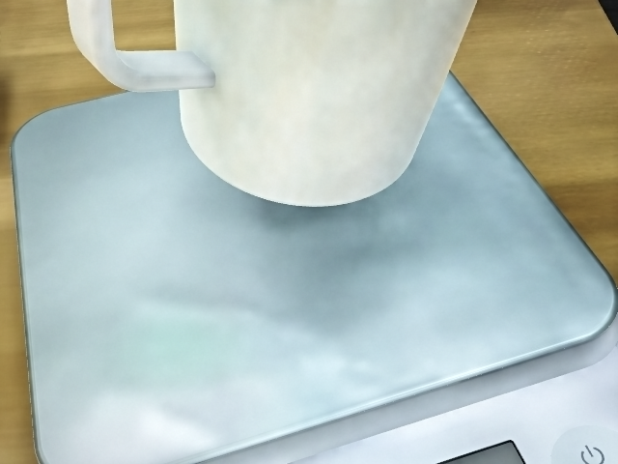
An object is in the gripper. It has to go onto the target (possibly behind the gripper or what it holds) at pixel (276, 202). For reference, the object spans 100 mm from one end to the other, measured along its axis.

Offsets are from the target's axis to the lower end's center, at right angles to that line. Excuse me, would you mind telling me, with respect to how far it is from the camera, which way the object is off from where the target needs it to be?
Too far from the camera

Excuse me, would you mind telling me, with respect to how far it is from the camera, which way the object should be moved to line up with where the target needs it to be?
Nearer the camera

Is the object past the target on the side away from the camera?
Yes

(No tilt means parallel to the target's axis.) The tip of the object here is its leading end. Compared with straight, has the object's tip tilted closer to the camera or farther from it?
Farther from the camera.

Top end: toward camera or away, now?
toward

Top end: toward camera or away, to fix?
away

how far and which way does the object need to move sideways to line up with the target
8.9 mm left

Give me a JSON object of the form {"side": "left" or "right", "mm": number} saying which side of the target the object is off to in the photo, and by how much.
{"side": "right", "mm": 8.9}

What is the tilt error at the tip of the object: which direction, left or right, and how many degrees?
Left, 11°
